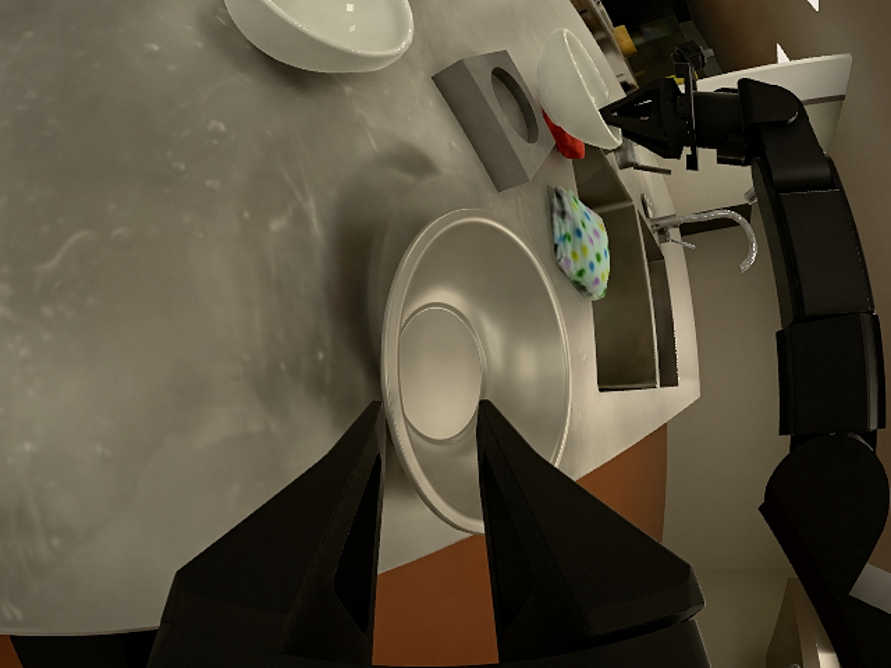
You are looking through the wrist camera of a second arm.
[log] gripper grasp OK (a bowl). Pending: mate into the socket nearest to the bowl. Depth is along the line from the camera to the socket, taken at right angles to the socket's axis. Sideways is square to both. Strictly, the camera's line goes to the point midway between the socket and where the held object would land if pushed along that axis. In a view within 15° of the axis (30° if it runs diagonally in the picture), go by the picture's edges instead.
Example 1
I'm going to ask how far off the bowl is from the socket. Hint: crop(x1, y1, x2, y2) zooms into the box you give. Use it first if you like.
crop(440, 20, 640, 220)
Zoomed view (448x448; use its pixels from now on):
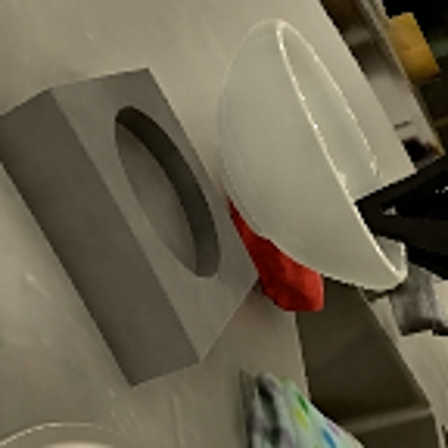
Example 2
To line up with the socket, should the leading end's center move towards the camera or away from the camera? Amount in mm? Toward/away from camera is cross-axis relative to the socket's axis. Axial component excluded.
Can't tell exactly from this view: probably between 26 mm towards and 8 mm towards. A closer look or another angle would help.
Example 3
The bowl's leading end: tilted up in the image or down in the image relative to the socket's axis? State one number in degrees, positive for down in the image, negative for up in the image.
1
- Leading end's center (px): x=243, y=188
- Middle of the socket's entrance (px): x=171, y=190
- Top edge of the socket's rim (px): x=126, y=106
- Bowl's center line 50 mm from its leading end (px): x=347, y=146
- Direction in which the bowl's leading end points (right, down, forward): [-0.74, 0.12, 0.66]
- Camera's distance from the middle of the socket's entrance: 38.4 cm
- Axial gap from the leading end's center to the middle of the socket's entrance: 25 mm
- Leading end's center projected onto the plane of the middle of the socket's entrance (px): x=193, y=208
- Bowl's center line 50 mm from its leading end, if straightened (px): x=348, y=148
